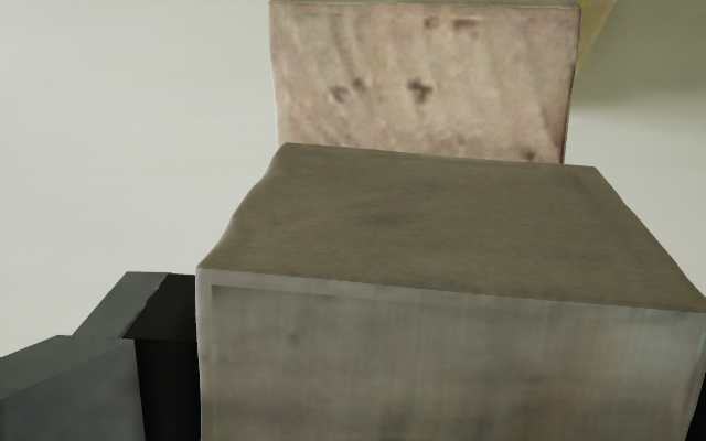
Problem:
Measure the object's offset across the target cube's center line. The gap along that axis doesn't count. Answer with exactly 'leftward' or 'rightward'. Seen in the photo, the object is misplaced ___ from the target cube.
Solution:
rightward
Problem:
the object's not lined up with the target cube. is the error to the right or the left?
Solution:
to the right
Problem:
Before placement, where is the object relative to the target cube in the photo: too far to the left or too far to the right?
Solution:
It's too far to the right.
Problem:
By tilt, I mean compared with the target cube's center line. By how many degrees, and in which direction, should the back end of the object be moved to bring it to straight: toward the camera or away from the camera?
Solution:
7°, away from the camera
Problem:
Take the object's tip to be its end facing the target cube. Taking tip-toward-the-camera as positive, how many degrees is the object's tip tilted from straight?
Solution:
-7 degrees
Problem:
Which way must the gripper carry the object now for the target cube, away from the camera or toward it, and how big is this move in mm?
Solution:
Toward the camera, 7.3 mm.
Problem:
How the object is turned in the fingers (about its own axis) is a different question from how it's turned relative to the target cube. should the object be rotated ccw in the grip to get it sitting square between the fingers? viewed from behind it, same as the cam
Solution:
yes
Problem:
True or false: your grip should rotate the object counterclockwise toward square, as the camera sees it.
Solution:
True
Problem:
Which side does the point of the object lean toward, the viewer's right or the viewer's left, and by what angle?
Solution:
The viewer's left, 6°
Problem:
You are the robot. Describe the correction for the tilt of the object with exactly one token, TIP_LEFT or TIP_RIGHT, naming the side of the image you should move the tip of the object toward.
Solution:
TIP_RIGHT
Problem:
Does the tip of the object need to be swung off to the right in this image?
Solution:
Yes.
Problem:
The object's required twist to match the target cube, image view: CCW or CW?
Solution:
CCW
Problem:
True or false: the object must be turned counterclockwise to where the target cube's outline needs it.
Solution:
True
